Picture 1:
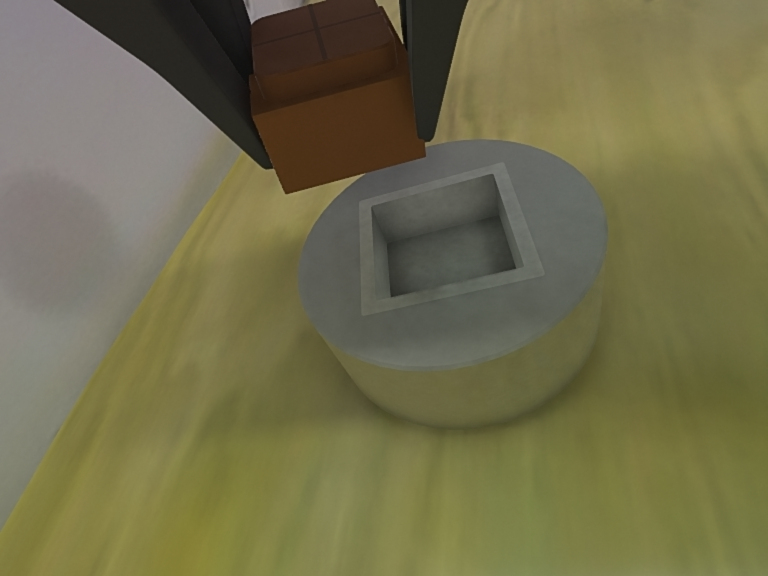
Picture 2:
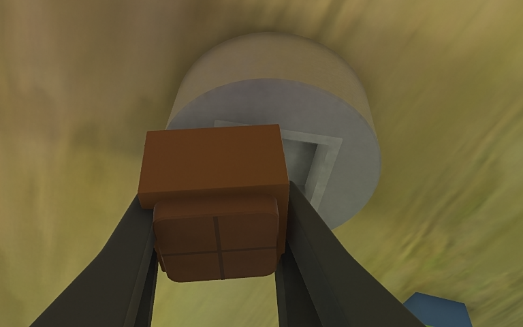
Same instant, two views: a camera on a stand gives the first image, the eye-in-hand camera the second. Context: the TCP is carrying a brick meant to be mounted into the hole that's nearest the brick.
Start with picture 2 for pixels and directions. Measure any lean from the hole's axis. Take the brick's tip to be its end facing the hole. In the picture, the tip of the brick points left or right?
left
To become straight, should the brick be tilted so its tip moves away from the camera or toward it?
It should be tilted so its tip moves away from the camera.
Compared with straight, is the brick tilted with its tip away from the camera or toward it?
It's tilted with its tip toward the camera.
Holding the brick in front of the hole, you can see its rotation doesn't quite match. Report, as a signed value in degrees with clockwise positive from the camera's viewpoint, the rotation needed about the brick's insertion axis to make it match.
+9 degrees
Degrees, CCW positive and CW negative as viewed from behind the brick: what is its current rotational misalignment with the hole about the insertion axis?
9°
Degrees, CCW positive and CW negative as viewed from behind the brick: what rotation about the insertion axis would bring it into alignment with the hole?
-9°
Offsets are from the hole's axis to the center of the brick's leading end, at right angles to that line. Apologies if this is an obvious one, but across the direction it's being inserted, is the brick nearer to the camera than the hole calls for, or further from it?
nearer
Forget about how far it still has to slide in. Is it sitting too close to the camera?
Yes
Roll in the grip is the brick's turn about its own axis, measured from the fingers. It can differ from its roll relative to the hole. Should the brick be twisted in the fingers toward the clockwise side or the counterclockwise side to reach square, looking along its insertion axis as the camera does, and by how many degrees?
the clockwise side, 9 degrees
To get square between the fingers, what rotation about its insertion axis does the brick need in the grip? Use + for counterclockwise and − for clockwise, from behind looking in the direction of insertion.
-9°
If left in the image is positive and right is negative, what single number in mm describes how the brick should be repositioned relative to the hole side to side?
-15.0 mm
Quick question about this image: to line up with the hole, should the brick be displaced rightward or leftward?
It should be displaced rightward.
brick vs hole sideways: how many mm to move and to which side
15.0 mm, right
